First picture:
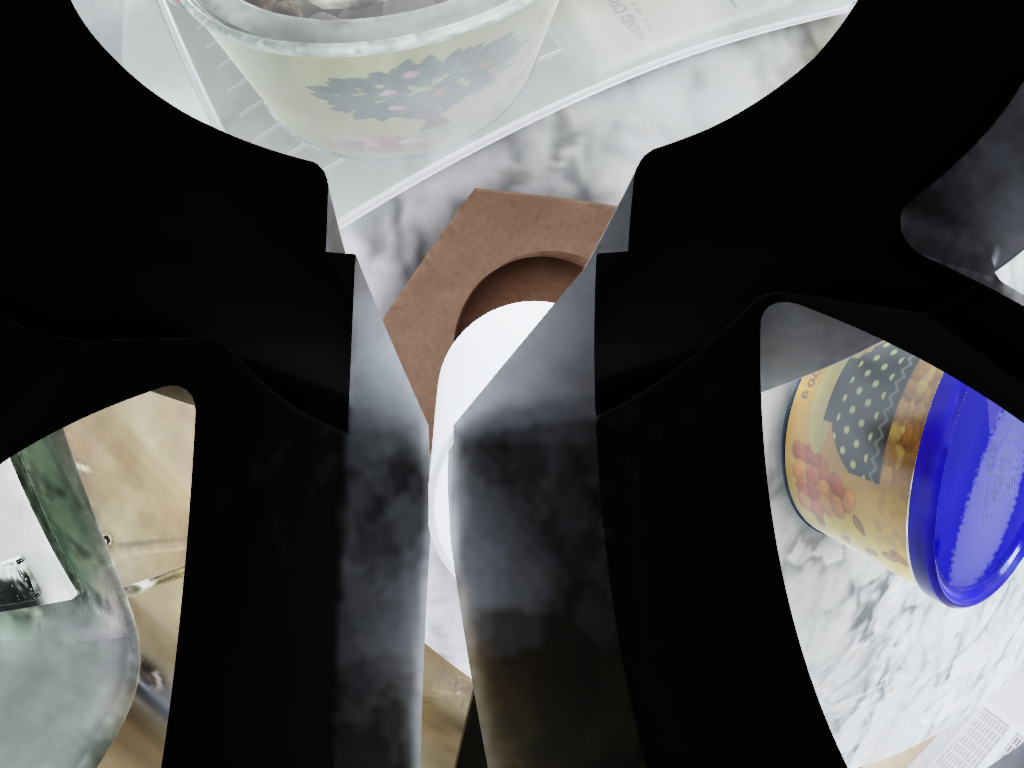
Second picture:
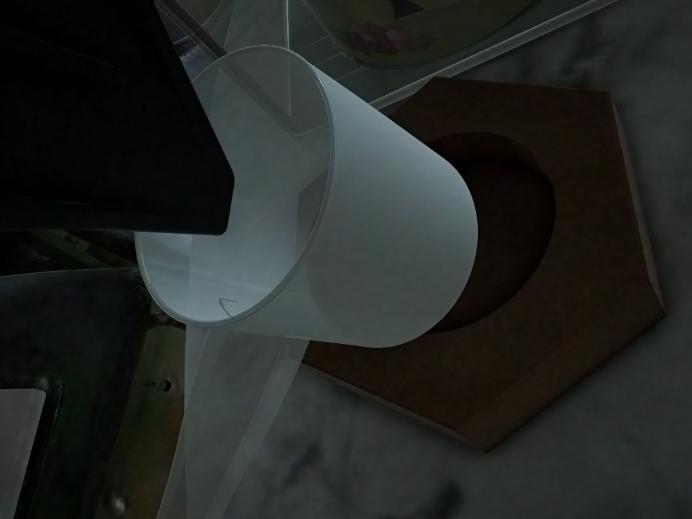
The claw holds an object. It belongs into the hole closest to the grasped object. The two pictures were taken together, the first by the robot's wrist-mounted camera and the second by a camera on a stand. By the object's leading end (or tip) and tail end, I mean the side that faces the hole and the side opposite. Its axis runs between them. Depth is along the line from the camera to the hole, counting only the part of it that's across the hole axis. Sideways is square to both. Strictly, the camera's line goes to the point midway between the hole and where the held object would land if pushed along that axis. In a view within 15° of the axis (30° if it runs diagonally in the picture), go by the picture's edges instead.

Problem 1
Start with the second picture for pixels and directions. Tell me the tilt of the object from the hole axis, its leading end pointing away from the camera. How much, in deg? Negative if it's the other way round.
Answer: 7
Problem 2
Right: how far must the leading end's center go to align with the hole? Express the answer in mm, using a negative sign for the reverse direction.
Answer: 11.2
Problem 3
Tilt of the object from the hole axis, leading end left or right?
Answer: Right
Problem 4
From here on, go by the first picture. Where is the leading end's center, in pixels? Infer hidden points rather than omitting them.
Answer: (529, 389)
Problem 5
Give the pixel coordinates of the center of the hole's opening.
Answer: (551, 349)
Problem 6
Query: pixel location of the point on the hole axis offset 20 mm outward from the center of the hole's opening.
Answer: (572, 354)
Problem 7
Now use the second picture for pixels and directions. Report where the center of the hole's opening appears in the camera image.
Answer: (441, 227)
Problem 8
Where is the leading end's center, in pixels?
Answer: (388, 246)
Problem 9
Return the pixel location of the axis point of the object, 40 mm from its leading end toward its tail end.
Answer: (259, 195)
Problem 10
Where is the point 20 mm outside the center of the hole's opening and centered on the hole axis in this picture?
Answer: (400, 178)
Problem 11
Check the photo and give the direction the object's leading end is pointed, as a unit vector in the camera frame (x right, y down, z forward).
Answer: [0.59, 0.20, 0.78]
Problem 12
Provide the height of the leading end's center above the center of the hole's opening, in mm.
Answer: 6.2 mm
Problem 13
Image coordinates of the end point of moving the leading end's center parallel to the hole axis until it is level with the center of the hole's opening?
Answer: (401, 259)
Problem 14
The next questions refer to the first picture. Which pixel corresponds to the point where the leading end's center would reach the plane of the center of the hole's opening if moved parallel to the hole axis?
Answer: (525, 386)
